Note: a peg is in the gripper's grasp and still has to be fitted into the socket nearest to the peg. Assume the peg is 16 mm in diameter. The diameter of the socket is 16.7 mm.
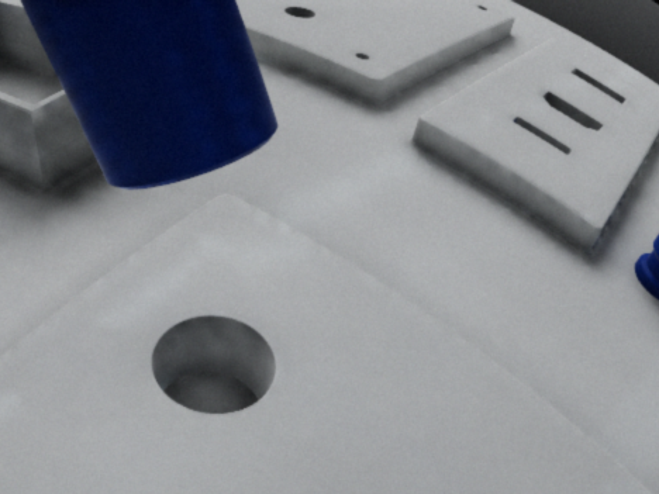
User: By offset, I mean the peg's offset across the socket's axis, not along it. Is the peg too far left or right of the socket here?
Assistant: left
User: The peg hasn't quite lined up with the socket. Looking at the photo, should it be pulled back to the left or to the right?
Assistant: It should be pulled back to the right.
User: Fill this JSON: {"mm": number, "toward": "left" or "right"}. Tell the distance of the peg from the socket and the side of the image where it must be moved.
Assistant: {"mm": 3.7, "toward": "right"}
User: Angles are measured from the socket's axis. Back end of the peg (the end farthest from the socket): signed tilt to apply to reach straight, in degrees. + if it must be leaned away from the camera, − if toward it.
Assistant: -17°
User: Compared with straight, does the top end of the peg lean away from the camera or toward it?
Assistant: away
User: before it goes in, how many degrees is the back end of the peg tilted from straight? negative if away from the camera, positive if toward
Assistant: -17°
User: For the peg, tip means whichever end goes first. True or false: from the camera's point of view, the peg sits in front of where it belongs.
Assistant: True
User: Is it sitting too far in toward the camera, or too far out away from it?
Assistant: Too far in toward the camera
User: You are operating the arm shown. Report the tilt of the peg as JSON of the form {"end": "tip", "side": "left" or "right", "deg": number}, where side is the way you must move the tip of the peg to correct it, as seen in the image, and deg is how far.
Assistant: {"end": "tip", "side": "left", "deg": 21}
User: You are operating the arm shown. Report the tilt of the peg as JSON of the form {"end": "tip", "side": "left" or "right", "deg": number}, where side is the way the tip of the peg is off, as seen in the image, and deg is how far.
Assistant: {"end": "tip", "side": "right", "deg": 21}
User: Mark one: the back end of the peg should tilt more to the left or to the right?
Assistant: right
